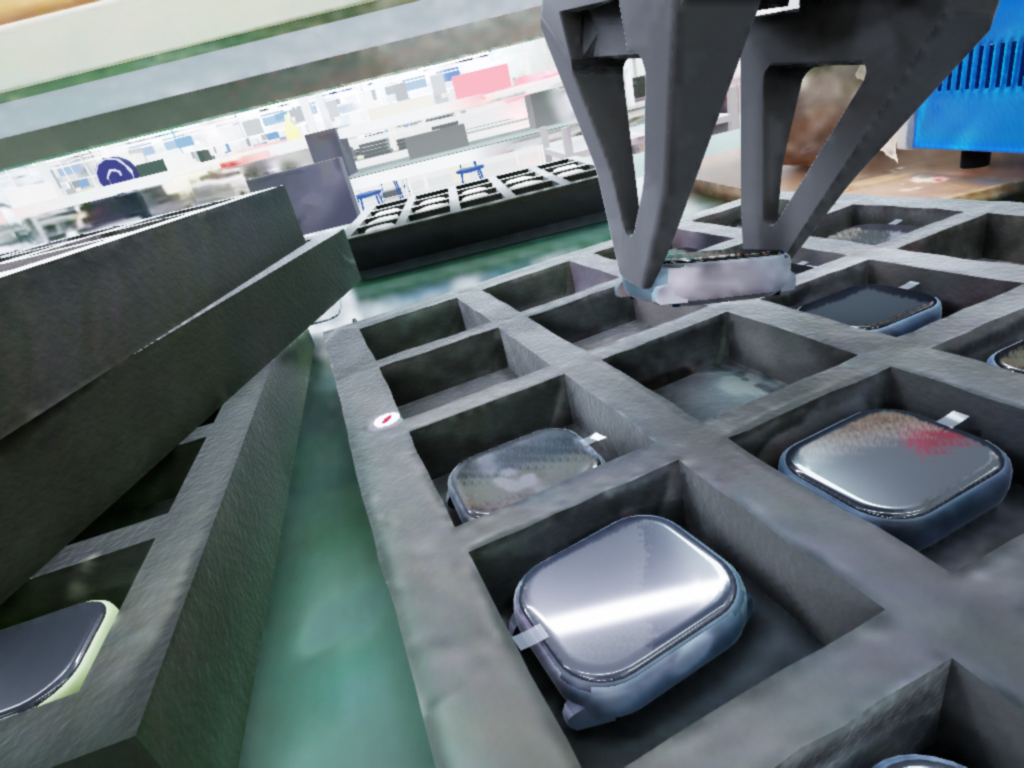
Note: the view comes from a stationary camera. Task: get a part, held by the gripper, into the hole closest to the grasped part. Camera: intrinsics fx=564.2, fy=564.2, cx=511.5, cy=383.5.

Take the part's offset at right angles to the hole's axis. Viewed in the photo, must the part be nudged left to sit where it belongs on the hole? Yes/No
No

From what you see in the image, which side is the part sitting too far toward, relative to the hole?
The left

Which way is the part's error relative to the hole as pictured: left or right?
Left

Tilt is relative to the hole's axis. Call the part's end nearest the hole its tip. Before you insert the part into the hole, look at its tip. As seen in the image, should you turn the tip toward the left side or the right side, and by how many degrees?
The right side, 5 degrees

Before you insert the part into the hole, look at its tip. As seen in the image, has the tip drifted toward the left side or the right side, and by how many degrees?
The left side, 5 degrees

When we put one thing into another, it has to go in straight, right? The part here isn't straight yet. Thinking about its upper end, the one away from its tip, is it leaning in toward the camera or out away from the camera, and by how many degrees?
Out away from the camera, 13 degrees.

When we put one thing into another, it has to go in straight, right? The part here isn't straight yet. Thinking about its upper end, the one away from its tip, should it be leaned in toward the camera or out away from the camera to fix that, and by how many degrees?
In toward the camera, 13 degrees.

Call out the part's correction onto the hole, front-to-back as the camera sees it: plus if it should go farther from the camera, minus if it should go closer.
+2.8 mm
